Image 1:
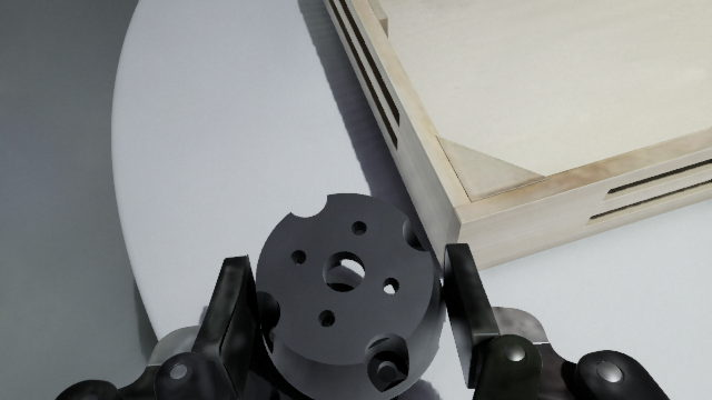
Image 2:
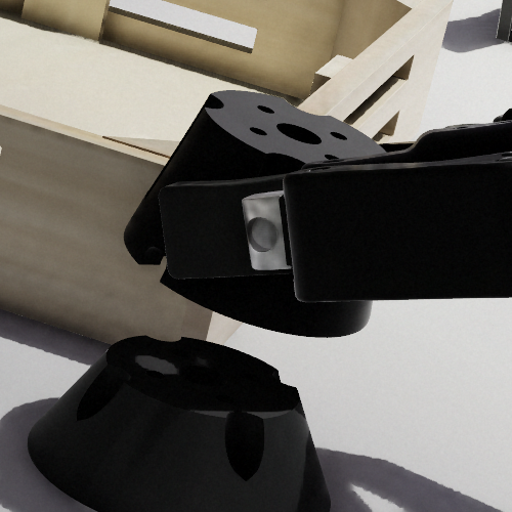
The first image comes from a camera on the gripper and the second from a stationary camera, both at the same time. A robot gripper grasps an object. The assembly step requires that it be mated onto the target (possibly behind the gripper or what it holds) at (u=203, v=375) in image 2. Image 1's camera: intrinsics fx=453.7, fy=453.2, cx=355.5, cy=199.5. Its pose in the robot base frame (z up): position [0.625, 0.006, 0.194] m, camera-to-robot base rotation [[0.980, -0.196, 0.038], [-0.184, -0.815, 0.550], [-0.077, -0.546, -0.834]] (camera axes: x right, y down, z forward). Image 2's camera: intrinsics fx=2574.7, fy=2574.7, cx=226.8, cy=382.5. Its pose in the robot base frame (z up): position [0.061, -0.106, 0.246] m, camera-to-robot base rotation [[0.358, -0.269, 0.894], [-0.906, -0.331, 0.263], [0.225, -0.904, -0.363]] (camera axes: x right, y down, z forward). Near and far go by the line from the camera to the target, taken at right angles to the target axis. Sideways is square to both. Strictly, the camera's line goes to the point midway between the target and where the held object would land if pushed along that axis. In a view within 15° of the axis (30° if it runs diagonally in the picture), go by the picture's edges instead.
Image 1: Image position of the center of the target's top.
[305, 339]
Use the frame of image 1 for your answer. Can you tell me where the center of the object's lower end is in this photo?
[352, 306]
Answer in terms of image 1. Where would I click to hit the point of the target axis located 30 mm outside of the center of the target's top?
[290, 312]
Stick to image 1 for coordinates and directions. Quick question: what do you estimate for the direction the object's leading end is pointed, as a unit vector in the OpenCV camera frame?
[0.05, 0.46, 0.89]
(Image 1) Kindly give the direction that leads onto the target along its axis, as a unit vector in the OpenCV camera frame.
[0.08, 0.55, 0.83]
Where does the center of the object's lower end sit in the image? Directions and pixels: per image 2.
[247, 273]
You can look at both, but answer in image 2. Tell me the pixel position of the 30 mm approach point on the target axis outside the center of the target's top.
[231, 258]
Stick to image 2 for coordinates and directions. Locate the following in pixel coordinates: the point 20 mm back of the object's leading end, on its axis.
[274, 199]
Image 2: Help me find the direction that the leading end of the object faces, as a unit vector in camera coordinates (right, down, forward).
[-0.32, 0.86, 0.39]
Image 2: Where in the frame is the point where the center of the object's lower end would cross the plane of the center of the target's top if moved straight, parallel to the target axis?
[227, 352]
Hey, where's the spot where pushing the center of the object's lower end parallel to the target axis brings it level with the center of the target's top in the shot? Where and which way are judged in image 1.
[357, 325]
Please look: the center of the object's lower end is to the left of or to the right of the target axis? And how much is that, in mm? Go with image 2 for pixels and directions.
4.4 mm right
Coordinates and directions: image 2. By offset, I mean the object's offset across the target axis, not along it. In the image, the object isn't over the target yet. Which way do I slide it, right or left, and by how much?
Left, 4.4 mm
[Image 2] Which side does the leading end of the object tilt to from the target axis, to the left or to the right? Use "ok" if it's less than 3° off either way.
Left
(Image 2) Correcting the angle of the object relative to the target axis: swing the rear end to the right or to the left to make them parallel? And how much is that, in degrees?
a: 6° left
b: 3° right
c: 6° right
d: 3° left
a
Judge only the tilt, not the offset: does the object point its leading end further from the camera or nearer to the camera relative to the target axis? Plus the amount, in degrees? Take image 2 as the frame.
2° further
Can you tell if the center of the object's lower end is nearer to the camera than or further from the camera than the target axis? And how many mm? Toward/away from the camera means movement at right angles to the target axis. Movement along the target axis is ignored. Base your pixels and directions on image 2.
19.3 mm further
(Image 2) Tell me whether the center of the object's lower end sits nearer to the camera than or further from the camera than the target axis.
Further
